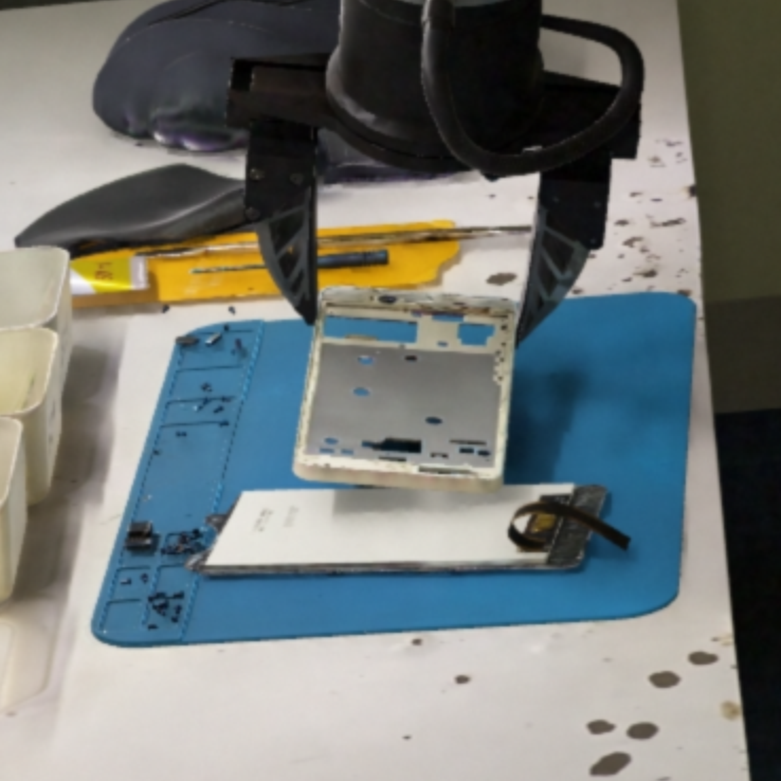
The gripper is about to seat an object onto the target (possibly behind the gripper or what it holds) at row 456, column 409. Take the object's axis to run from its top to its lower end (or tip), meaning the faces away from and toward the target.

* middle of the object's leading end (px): (408,392)
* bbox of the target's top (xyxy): [80, 287, 698, 649]
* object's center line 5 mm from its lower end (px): (409,380)
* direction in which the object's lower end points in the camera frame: [-0.03, 0.90, 0.44]
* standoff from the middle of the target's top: 20.7 mm
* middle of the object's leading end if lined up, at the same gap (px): (403,403)
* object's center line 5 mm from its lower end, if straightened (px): (407,380)
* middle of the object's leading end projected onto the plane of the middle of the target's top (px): (414,445)

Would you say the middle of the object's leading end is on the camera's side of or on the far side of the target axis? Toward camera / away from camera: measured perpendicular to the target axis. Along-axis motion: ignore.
far side

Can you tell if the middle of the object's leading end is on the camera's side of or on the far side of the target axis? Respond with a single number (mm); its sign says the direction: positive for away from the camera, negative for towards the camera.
+10.3

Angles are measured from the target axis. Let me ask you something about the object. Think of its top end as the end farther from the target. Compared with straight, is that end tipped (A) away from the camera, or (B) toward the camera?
B

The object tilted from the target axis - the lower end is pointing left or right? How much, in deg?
left, 9 degrees

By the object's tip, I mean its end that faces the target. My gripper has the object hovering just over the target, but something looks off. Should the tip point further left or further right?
Further right.
